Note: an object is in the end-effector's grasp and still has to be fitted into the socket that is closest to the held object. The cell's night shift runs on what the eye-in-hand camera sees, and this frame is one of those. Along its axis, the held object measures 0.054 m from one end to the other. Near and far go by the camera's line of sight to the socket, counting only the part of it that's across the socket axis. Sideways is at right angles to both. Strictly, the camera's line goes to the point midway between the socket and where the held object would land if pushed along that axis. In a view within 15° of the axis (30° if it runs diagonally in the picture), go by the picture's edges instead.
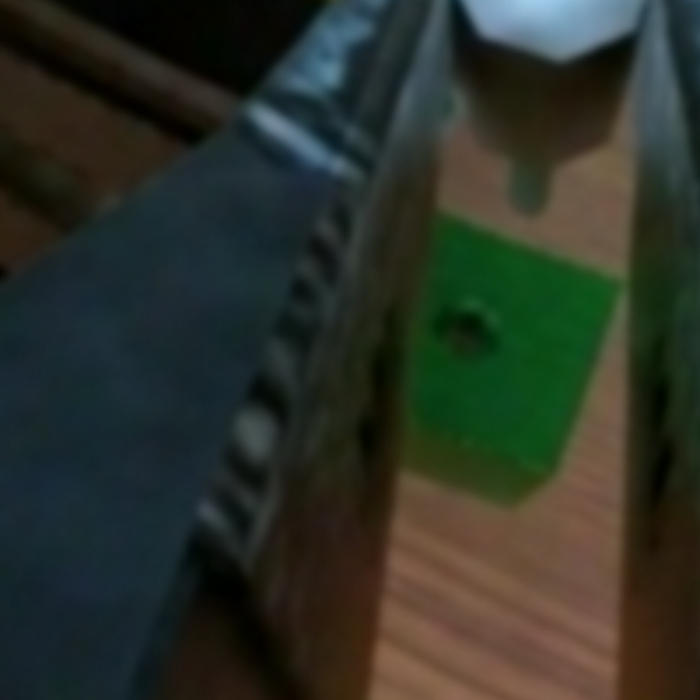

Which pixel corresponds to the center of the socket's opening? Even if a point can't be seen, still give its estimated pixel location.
[467, 329]
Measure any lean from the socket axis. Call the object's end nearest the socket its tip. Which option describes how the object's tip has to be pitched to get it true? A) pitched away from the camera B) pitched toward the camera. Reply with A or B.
B
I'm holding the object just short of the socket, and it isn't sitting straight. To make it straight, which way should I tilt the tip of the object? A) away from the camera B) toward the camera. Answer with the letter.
B
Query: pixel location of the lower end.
[527, 211]
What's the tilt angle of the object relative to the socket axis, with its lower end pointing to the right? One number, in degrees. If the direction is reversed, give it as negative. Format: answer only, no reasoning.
6.3
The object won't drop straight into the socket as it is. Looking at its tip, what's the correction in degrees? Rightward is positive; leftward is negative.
-6.3°
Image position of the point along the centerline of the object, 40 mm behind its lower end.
[544, 52]
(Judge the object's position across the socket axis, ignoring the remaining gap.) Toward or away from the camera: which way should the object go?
Toward the camera
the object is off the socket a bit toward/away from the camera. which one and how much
away, 6.2 mm
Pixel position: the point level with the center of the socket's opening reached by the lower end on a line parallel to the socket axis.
[488, 288]
